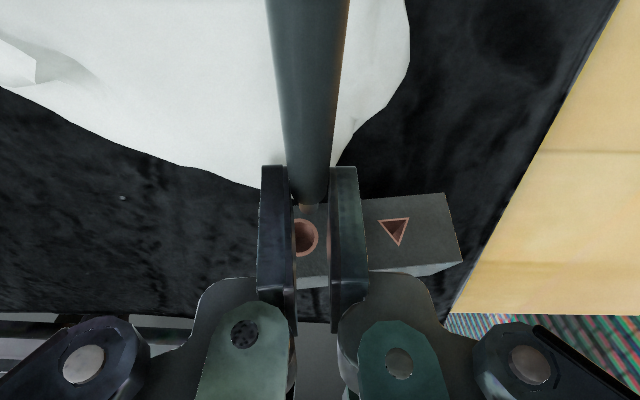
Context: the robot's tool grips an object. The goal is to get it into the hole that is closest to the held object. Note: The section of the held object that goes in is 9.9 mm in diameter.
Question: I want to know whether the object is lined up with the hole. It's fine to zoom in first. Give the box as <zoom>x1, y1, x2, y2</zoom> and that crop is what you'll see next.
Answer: <zoom>220, 100, 400, 280</zoom>
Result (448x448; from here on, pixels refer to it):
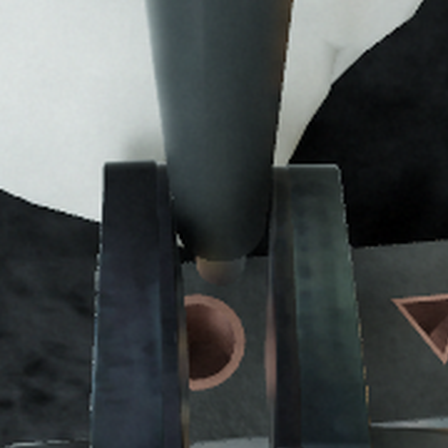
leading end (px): [220, 262]
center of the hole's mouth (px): [196, 341]
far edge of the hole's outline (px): [193, 303]
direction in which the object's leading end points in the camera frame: [-0.03, 0.38, 0.92]
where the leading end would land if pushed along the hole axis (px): [221, 307]
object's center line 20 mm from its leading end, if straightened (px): [219, 193]
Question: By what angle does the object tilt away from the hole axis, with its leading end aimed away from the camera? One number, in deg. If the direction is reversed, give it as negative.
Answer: -1
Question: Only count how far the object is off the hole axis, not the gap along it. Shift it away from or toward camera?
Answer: Toward
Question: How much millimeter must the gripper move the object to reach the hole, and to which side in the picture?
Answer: 4.0 mm to the left
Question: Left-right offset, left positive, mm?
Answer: -4.0 mm
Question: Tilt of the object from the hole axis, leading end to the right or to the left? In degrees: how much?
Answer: 0 deg
